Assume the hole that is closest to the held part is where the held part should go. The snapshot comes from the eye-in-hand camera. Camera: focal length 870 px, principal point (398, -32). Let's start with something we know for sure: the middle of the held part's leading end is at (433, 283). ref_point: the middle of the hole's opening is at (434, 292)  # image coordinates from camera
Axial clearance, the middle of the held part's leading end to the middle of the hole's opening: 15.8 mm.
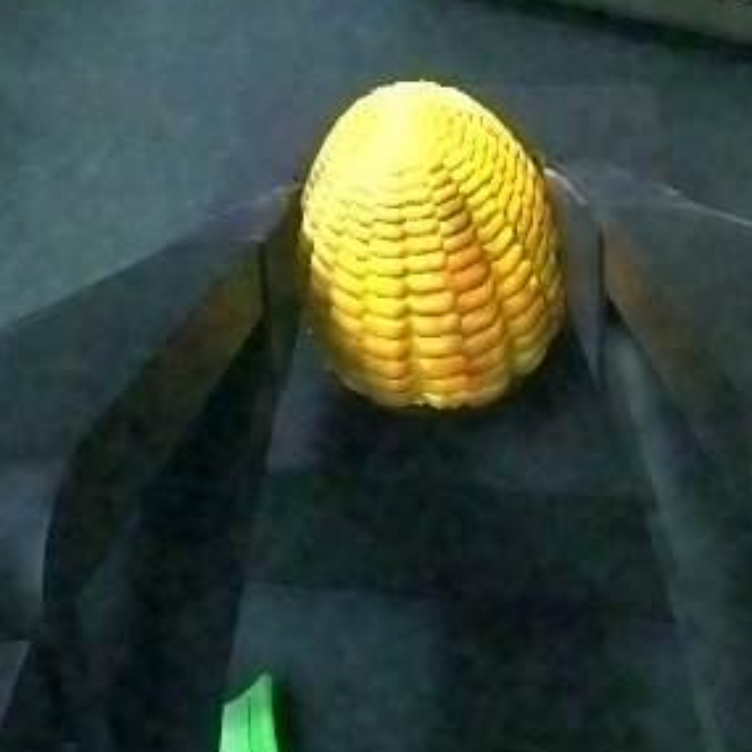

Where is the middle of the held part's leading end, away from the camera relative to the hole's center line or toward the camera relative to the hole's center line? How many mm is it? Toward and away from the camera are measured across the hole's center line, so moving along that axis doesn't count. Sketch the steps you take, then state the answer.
Bottom at (433, 283), hole at (434, 292)
Gap along the axis ≈ 15.8 mm
Pushed straight in, it lands at (442, 340)
Its miss has a component of 49.1 px toward the camera
Scale that way ≈ 5.51 px/mm
Offset = 49.1 / 5.51 = 8.9 mm
Answer: Toward, 8.9 mm
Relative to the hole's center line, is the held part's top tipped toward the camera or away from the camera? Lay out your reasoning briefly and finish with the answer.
Bottom at (433, 283)
30 mm back along its center line: (411, 152)
If it were straight, that would be at (412, 147)
The difference has a component of 4.7 px toward the camera
At about 5.8 px/mm, that's 4.7 / 5.8 = 0.8 mm
Its top leans asin(0.8 / 30) = 2° that way, so its bottom points away from the camera
Answer: Toward
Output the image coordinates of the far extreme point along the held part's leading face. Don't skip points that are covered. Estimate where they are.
(416, 179)
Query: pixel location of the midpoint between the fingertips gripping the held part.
(419, 178)
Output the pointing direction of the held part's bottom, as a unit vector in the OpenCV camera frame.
[0.12, 0.79, 0.61]
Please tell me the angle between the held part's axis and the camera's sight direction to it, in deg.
33°
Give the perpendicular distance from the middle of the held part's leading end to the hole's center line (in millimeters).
8.9 mm
